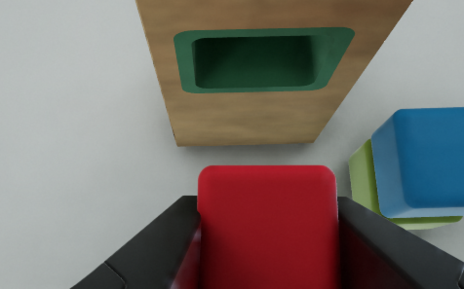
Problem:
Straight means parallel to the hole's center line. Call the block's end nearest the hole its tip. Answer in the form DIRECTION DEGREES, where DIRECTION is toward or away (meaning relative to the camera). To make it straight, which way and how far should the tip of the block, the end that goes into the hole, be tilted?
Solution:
away 3
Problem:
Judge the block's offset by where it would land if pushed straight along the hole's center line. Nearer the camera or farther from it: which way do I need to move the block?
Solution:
Farther from it.
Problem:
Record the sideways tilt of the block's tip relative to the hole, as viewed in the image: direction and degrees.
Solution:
Right, 2°
